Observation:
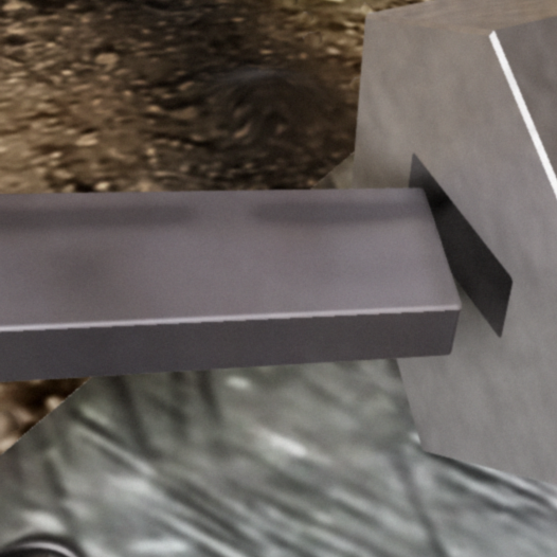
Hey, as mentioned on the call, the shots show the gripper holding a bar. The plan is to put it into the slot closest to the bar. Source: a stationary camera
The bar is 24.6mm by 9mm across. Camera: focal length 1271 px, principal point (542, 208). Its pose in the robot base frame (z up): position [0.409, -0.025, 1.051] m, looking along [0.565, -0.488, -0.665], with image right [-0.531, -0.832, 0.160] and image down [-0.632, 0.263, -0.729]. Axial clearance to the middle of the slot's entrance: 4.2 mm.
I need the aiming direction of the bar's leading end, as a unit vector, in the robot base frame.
[-0.30, -0.95, -0.06]

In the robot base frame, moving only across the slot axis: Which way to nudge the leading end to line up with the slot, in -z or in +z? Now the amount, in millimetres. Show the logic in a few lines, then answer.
Move down in the image ≈ -2.5 mm, along [-0.77, 0.00, -0.64]
Move away from the camera ≈ 1.2 mm, along [0.64, 0.00, -0.77]
z: -2.5 × -0.64 + 1.2 × -0.77 = 0.7 mm
Final answer: +z, 0.7 mm

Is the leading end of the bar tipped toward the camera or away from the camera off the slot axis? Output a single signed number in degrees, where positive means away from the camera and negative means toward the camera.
-9

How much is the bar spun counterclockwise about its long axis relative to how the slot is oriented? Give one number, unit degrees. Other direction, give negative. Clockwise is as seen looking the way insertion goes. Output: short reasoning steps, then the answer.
Across its leading end, its midline runs from (433, 293) to (442, 243)
Matched to the slot, that would run from (432, 291) to (443, 244)
So it's rolled about 3° counterclockwise
Final answer: +3

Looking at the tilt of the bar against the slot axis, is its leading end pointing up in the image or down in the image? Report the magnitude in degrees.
down, 16 degrees

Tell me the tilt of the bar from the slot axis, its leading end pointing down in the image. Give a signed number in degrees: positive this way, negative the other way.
+16

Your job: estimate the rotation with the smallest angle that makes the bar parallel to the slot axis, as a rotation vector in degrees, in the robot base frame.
[-3, 0, 17]

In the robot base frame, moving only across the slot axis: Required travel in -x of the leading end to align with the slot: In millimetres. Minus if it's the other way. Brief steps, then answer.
Move down in the image ≈ -2.5 mm, along [-0.77, 0.00, -0.64]
Move away from the camera ≈ 1.2 mm, along [0.64, 0.00, -0.77]
x: -2.5 × -0.77 + 1.2 × 0.64 = 2.7 mm
Final answer: -2.7

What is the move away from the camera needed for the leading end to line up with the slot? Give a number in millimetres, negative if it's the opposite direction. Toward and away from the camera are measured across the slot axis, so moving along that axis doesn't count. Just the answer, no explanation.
+1.2

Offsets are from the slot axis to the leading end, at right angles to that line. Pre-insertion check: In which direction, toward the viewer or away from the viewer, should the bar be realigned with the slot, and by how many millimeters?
Away from the viewer, 1.2 mm

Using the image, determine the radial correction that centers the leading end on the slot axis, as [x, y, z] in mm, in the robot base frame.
[2.7, 0.0, 0.7]

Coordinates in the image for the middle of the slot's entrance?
(455, 243)

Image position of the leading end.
(437, 268)

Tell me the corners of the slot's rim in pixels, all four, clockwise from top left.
(412, 150), (513, 279), (500, 339), (405, 211)

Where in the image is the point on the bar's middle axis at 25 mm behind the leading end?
(249, 275)

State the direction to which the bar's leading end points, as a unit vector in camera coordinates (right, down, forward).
[0.94, -0.02, 0.33]

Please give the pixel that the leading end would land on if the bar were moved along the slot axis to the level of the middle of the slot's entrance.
(464, 259)

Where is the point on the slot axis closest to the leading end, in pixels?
(428, 251)

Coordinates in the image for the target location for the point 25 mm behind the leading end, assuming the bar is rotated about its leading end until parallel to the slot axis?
(263, 325)
